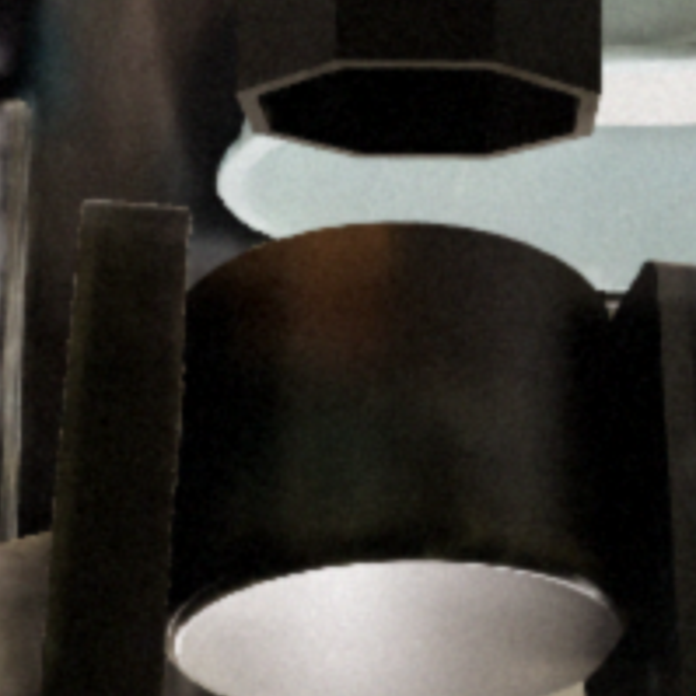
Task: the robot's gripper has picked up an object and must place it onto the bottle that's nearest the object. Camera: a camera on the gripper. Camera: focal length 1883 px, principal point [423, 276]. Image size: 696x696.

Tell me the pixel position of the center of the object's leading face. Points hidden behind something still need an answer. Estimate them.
[390, 338]
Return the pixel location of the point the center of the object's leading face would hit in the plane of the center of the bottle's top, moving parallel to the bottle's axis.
[393, 135]
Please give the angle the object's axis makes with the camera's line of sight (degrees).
61°
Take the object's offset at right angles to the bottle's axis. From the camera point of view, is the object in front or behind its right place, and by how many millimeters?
Behind, 6 mm
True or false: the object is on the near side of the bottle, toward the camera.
False
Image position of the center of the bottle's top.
[419, 115]
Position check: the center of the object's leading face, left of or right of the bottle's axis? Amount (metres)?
Left, 0.002 m
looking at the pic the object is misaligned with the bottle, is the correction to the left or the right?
to the right
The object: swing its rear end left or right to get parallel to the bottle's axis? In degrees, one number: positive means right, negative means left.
-2
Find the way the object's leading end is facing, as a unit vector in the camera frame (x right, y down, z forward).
[-0.02, -0.85, 0.52]
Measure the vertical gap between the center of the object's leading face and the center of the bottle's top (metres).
0.016 m
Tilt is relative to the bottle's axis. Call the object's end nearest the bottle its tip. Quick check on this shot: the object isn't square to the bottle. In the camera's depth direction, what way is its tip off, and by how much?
Away from the camera, 20°
